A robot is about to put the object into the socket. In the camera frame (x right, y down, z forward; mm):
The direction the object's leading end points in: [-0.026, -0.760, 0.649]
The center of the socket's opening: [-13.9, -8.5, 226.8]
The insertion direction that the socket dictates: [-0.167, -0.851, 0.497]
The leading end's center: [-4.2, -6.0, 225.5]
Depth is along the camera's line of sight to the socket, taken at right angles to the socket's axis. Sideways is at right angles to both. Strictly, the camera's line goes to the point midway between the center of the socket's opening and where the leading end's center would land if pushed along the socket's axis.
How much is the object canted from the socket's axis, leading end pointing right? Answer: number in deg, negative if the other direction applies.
+7

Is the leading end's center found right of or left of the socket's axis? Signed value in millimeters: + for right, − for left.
+9

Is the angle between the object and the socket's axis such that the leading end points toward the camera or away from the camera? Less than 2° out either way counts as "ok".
away

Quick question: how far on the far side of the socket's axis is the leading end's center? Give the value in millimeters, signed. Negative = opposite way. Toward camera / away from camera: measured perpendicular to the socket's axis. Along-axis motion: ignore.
+1
